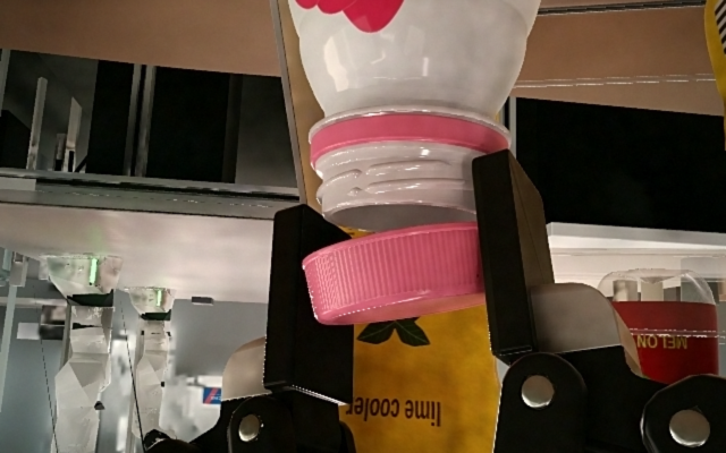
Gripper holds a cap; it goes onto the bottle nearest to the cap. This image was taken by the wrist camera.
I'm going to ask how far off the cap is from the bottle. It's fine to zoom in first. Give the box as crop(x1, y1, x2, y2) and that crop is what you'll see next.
crop(260, 70, 580, 390)
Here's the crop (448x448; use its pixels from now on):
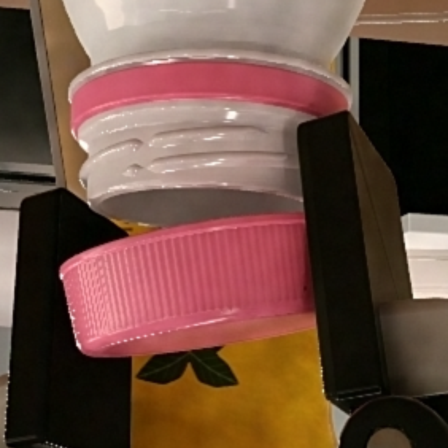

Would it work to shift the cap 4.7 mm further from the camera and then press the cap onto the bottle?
Not yet. Swing the cap's back end 11 degrees to the left, pivoting on its leading end. Then make that move, and push it straight on.

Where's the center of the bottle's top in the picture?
(205, 211)

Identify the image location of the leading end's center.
(206, 250)

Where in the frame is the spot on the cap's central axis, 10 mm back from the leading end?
(217, 321)

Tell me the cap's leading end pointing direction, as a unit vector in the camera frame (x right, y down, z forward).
[-0.14, -0.97, 0.22]

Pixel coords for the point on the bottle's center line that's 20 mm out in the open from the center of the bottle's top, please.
(201, 349)

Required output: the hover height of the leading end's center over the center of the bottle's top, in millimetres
6.5 mm

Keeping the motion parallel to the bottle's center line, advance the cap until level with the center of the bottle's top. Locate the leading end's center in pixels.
(207, 204)
